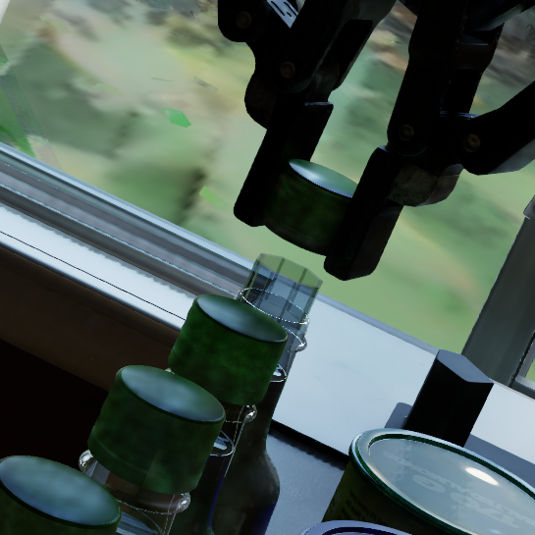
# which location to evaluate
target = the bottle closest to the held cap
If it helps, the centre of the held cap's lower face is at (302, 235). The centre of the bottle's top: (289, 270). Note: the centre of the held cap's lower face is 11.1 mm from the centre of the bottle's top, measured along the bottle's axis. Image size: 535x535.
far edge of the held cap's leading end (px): (307, 225)
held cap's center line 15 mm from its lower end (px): (324, 187)
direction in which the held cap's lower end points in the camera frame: [-0.39, 0.88, 0.27]
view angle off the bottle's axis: 74°
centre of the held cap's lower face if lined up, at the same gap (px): (305, 234)
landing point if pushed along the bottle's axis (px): (287, 271)
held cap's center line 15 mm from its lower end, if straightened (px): (324, 187)
